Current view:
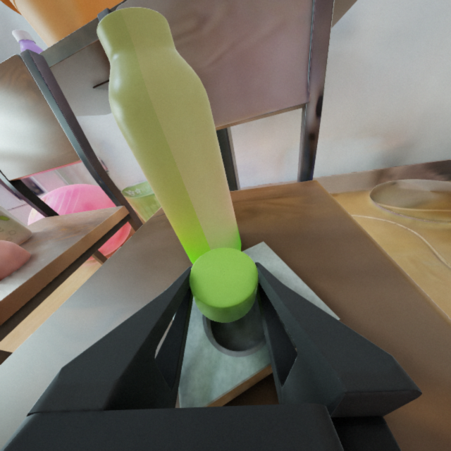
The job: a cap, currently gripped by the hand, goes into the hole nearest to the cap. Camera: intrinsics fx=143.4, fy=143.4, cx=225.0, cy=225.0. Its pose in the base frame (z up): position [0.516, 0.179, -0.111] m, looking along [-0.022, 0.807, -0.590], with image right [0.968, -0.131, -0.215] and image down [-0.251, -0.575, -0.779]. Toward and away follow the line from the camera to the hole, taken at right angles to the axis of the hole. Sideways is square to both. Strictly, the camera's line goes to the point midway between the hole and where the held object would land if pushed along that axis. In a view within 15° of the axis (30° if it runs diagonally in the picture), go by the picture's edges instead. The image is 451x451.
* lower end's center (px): (224, 288)
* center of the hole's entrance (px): (237, 308)
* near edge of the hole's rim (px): (253, 347)
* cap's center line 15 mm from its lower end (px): (224, 277)
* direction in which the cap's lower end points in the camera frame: [0.04, 0.81, 0.59]
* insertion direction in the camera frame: [0.21, 0.78, 0.59]
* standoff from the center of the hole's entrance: 9 mm
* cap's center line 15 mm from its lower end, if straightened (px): (220, 277)
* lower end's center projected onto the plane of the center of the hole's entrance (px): (227, 294)
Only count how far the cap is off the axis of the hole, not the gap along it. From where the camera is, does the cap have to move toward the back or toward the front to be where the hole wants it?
front
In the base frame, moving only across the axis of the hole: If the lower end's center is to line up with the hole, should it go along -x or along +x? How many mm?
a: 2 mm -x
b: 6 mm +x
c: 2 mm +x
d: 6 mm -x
b
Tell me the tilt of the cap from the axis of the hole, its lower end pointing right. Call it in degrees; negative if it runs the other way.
-10
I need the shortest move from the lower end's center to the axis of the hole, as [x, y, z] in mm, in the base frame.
[5.9, -12.9, 0.0]
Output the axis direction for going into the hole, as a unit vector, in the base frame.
[0.00, 0.00, -1.00]
